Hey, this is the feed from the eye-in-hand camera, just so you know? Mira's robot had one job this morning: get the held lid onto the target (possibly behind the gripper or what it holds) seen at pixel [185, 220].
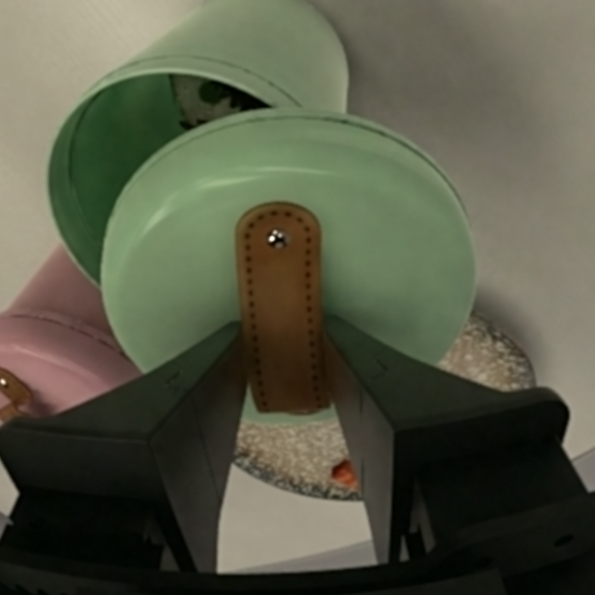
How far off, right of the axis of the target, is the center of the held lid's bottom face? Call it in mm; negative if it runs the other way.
36.6

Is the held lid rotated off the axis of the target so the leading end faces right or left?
Left

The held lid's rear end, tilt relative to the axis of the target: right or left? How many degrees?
Right, 8°

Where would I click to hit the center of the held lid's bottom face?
[289, 276]

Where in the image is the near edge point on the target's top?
[222, 75]

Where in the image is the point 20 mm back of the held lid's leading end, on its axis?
[291, 321]

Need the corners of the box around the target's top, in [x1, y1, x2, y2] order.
[44, 67, 344, 334]

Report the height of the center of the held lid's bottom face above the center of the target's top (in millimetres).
13.8 mm

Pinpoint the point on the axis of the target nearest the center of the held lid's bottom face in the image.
[173, 243]

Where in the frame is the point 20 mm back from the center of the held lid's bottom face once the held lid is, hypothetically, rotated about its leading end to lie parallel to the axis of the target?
[282, 319]

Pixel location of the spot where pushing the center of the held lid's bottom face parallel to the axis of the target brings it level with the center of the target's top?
[293, 250]
